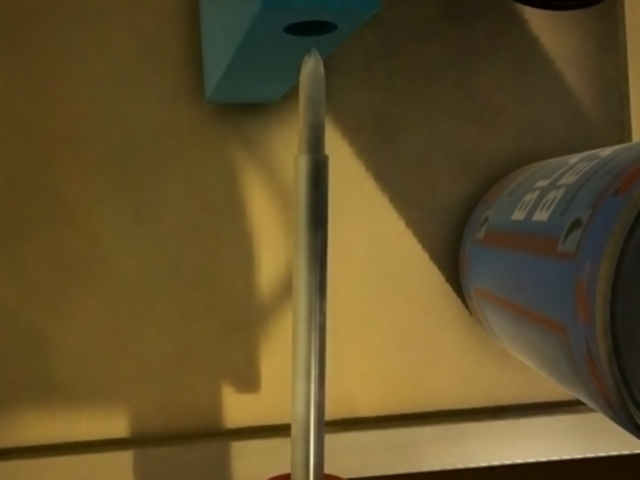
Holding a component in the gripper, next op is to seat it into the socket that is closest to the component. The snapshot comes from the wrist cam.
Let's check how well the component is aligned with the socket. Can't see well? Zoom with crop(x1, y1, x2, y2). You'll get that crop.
crop(190, 0, 450, 260)
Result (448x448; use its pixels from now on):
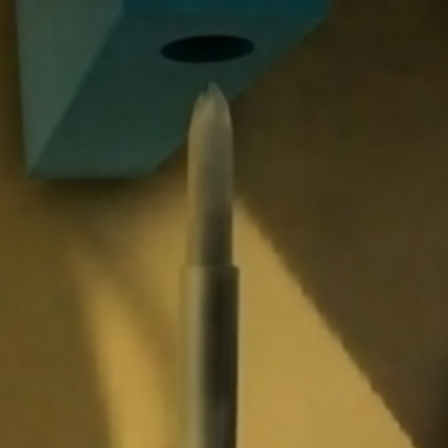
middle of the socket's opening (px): [207, 49]
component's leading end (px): [211, 82]
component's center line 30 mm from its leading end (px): [208, 331]
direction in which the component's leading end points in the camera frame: [0.01, -0.99, -0.11]
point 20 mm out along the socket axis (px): [216, 210]
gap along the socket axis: 0.5 cm
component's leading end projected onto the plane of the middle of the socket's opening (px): [209, 38]
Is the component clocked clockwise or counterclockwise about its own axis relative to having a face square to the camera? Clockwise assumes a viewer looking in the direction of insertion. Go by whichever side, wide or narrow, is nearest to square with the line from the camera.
clockwise
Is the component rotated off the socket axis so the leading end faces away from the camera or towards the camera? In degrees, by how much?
towards, 4°
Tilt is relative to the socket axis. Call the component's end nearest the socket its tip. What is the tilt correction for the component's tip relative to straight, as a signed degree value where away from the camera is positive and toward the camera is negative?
+4°
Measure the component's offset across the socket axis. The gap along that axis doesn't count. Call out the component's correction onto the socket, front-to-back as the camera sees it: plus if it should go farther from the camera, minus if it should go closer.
+4 mm
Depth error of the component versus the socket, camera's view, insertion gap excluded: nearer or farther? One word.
nearer
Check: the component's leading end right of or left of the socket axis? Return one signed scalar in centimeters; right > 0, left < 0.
0.0
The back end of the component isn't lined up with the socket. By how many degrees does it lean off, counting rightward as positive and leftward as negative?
-4°
